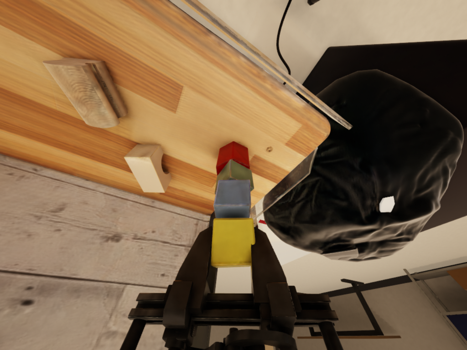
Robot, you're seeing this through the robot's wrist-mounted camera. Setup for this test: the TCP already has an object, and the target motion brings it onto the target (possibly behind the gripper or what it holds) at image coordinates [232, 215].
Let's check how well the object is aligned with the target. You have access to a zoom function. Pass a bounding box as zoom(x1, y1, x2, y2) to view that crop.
zoom(190, 190, 290, 290)
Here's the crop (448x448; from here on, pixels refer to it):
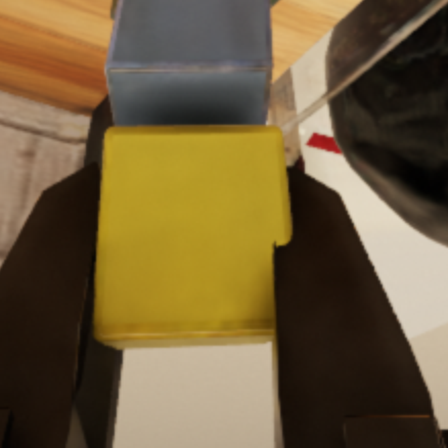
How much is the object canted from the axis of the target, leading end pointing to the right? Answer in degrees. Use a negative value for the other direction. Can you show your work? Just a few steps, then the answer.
Leading end at (188, 149)
20 mm back along its center line: (192, 275)
If it were straight, that would be at (188, 266)
The difference has a component of 3.4 px to the right
At about 6.29 px/mm, that's 3.4 / 6.29 = 0.5 mm
Its rear end leans asin(0.5 / 20) = 1° that way, so its leading end points to the left
=> -1
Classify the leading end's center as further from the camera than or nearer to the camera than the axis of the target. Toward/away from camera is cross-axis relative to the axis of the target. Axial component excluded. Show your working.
Leading end at (188, 149), target at (190, 116)
Gap along the axis ≈ 5.6 mm
Pushed straight on, it lands at (188, 122)
Its miss has a component of 6.1 px further from the camera
Scale that way ≈ 3.02 px/mm
Offset = 6.1 / 3.02 = 2.0 mm
=> further
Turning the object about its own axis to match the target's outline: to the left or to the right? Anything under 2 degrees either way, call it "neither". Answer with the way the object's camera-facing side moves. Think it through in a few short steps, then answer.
Across its leading end, its midline runs from (107, 150) to (268, 149)
Matched to the target, that would run from (108, 152) to (269, 147)
So it's rolled about 5° to the right
=> left
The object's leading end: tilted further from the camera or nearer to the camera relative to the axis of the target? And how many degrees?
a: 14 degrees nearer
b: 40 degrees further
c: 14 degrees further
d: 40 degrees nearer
a
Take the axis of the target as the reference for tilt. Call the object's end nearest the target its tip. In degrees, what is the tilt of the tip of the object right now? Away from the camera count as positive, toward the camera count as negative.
-14°
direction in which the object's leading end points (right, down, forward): [-0.03, -0.82, 0.58]
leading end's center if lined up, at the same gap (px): (190, 143)
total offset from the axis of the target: 2.0 mm
